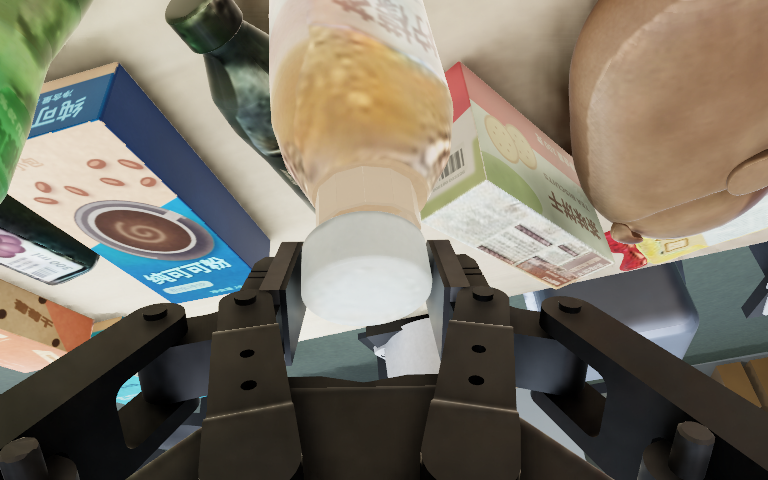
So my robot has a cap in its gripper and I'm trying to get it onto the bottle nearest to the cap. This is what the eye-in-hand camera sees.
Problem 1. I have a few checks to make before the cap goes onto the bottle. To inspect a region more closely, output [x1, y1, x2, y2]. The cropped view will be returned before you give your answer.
[220, 110, 460, 350]
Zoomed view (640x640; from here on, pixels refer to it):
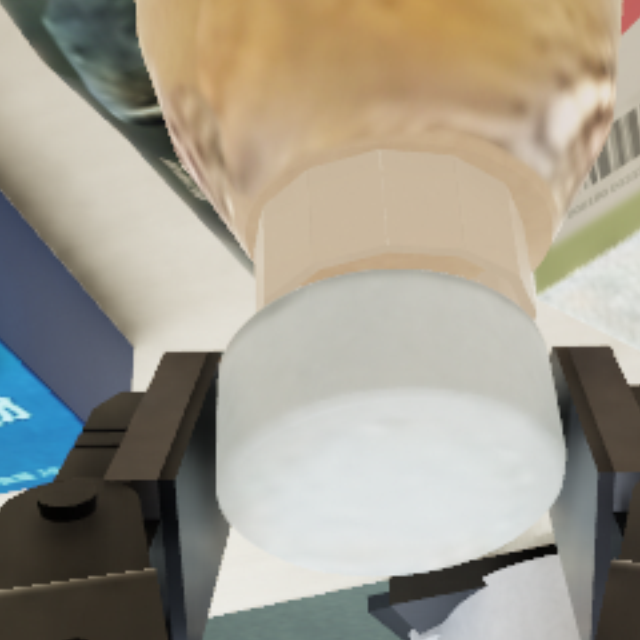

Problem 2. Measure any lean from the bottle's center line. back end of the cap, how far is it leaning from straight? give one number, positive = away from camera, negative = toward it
-5°

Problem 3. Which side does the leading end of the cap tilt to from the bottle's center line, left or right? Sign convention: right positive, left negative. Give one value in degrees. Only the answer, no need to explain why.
-1

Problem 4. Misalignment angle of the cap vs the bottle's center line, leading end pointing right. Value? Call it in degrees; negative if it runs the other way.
-1

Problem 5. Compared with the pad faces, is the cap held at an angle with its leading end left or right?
left

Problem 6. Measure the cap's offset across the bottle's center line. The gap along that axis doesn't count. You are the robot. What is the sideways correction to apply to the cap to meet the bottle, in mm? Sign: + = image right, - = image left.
+2.0 mm

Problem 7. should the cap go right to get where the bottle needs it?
yes

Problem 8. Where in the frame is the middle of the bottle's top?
[397, 329]

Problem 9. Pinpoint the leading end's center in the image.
[383, 374]

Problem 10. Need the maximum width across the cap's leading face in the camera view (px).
329 px

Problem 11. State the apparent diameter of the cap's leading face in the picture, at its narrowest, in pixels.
198 px

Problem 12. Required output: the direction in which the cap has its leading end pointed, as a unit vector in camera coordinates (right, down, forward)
[-0.09, -0.79, 0.61]

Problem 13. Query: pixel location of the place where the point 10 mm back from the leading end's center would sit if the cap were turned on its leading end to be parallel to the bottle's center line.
[388, 449]

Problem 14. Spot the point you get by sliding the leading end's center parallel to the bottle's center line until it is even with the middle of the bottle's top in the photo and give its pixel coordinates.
[381, 339]

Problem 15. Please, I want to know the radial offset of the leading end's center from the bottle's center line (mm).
2.9 mm
